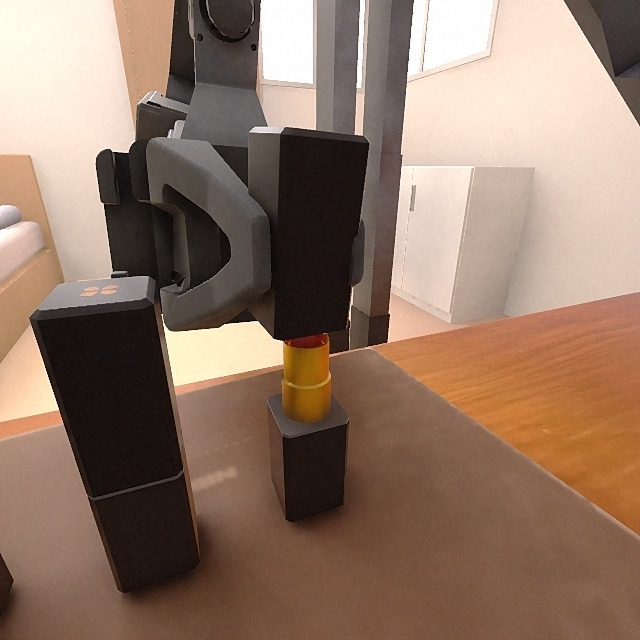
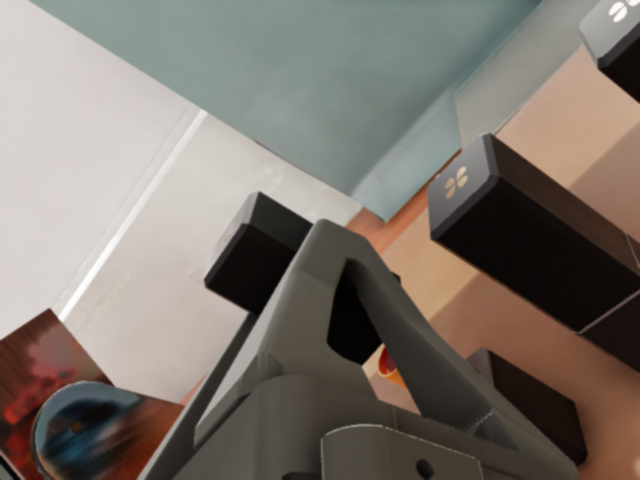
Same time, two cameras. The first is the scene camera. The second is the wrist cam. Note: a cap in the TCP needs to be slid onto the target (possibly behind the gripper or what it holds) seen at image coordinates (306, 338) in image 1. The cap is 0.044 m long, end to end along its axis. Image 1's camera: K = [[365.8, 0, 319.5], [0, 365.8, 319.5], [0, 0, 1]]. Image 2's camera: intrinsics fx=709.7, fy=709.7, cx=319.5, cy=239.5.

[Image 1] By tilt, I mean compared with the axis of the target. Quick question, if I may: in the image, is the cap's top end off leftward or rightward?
It is off 4.2° rightward.
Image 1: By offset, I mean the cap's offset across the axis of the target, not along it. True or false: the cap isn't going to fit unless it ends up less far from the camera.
False
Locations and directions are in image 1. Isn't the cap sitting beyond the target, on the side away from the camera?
No
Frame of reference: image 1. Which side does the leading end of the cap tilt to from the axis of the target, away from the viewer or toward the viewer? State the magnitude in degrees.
Away, 2.6°
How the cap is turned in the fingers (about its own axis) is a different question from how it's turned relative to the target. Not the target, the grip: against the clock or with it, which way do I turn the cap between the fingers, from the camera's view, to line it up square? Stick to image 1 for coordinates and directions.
with
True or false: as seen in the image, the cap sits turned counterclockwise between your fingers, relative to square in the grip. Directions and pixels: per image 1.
True
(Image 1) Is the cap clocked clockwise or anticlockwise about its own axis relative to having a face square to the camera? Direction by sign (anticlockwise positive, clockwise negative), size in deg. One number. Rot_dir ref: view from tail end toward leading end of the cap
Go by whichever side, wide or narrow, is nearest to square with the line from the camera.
27.7
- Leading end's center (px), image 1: (297, 317)
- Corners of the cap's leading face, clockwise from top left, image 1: (246, 307), (312, 298), (351, 328), (276, 342)
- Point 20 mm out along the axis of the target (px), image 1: (305, 269)
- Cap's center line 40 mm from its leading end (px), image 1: (307, 151)
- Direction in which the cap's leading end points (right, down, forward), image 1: [-0.08, 0.90, 0.42]
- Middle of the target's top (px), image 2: (393, 352)
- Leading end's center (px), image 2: (377, 323)
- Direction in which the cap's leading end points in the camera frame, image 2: [0.83, 0.50, 0.23]
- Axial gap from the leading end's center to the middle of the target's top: 8 mm
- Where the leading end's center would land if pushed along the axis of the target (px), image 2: (401, 337)
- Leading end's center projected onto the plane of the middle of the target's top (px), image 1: (297, 344)
